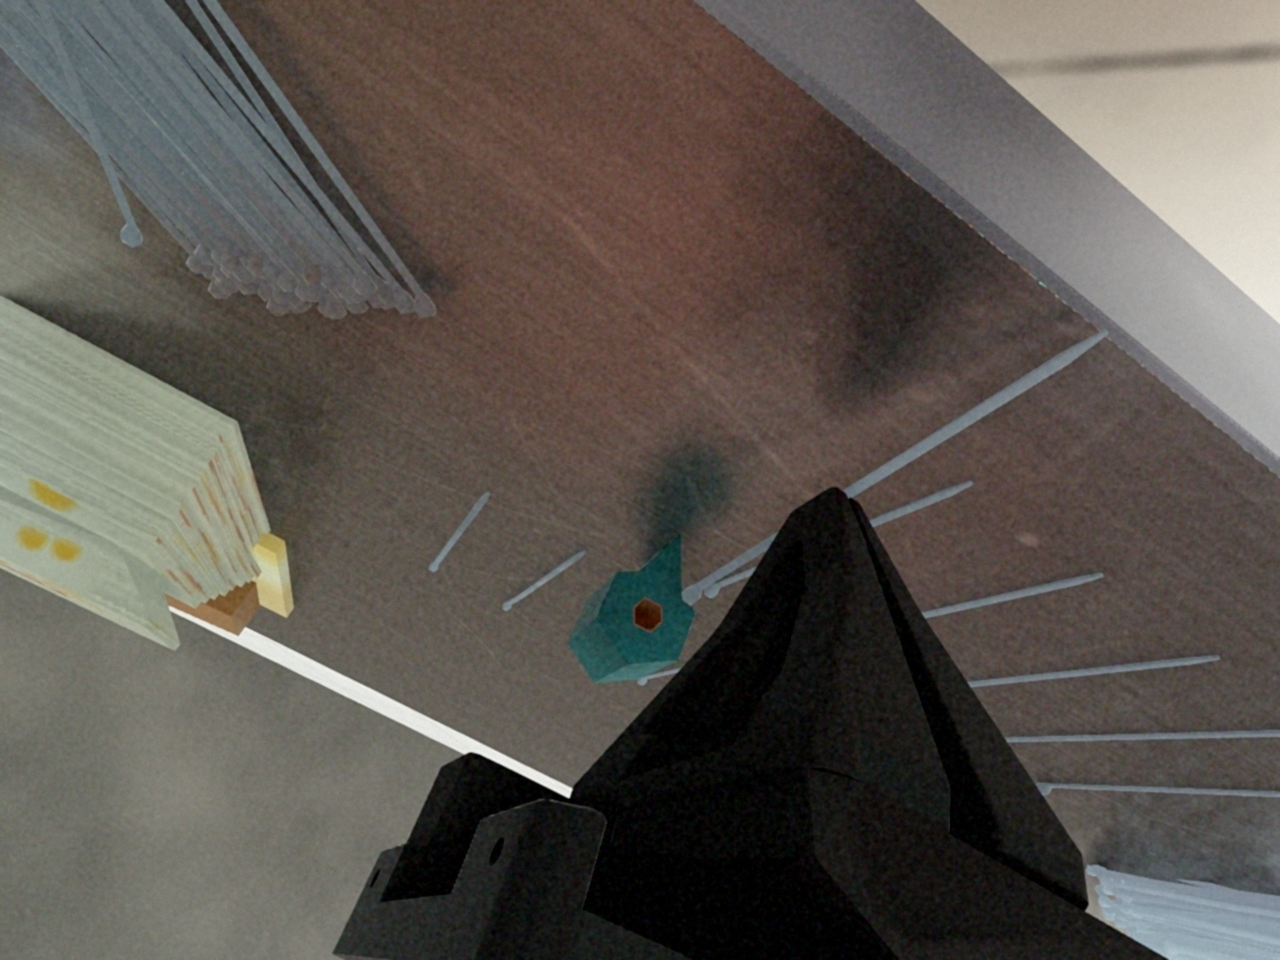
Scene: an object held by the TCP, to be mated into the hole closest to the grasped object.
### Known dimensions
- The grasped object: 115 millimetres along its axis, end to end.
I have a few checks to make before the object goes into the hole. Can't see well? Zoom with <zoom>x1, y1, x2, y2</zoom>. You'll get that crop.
<zoom>630, 510, 790, 670</zoom>
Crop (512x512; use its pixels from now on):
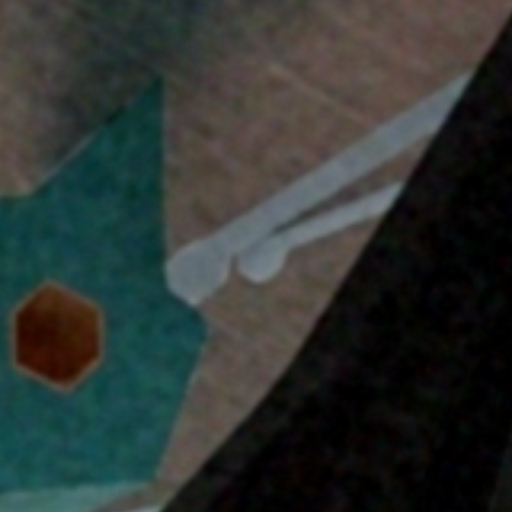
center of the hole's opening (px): (57, 335)
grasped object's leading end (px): (178, 283)
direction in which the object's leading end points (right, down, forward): [-0.52, 0.48, 0.71]
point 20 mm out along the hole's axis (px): (133, 283)
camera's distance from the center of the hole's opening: 21.3 cm
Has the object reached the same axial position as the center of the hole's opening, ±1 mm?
no
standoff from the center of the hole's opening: 23.7 mm
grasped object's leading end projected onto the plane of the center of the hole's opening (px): (83, 345)
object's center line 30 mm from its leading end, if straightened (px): (331, 181)
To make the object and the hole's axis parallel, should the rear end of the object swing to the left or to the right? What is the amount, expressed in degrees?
left, 13 degrees
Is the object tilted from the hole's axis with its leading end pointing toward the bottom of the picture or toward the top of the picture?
down
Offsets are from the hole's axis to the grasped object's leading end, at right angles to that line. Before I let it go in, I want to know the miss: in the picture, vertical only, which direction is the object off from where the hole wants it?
Down
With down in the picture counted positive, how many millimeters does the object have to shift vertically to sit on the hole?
-0.7 mm
